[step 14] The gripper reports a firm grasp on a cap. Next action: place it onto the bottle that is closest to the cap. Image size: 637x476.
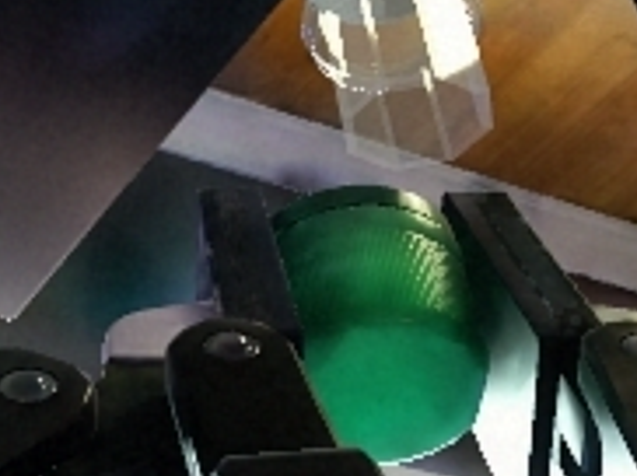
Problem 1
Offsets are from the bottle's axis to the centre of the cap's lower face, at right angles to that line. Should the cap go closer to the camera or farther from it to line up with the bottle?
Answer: Farther
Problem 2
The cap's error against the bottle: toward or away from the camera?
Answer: Toward
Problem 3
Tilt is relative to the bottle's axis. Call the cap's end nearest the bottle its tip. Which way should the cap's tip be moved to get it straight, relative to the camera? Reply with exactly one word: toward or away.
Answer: toward
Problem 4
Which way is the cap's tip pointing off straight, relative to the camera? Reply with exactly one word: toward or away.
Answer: away
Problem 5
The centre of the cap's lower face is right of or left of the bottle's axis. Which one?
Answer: Left
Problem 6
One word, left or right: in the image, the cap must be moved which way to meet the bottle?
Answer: right
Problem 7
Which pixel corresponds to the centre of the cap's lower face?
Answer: (352, 261)
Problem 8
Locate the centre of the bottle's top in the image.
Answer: (417, 122)
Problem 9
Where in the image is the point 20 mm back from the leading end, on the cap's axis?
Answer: (378, 391)
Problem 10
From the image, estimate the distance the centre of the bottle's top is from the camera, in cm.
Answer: 18.8 cm
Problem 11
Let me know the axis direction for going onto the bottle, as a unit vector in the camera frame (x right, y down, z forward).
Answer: [-0.02, -0.71, 0.70]
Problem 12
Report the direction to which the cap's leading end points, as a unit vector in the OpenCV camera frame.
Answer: [0.01, -0.57, 0.82]
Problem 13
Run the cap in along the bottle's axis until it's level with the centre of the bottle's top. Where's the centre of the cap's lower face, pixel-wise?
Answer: (325, 117)
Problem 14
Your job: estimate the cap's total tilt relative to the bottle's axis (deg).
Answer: 11°
